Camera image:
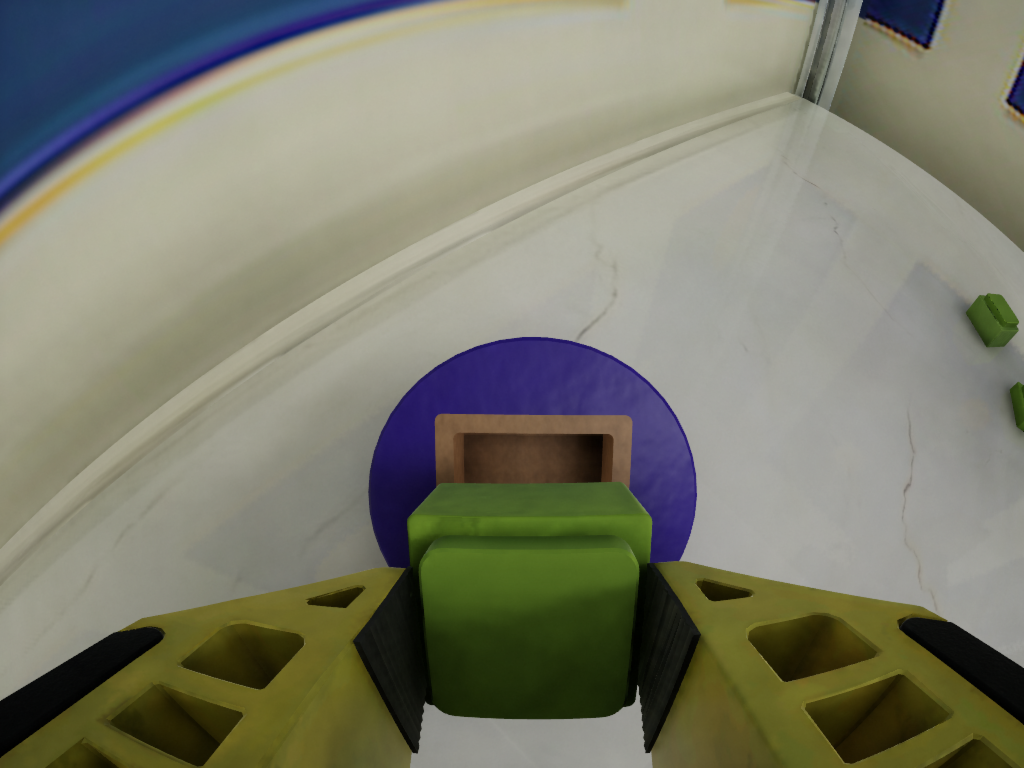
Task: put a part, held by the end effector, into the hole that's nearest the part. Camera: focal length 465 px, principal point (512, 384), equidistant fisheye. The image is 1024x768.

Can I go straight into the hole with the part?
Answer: Not yet. Swing the part's rear end 3° to the far side, pivoting on its leading end. Shift the part 4.0 mm to the near side. Then slide it straight in.

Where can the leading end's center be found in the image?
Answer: (531, 570)

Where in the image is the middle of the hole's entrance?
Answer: (532, 510)

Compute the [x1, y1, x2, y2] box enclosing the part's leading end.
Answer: [436, 481, 626, 643]

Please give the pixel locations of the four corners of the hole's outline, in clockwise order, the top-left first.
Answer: (453, 432), (613, 433), (605, 578), (457, 576)

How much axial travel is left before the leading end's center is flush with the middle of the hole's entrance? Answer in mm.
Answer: 20.8 mm

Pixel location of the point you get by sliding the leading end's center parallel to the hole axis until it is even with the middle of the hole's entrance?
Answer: (532, 527)
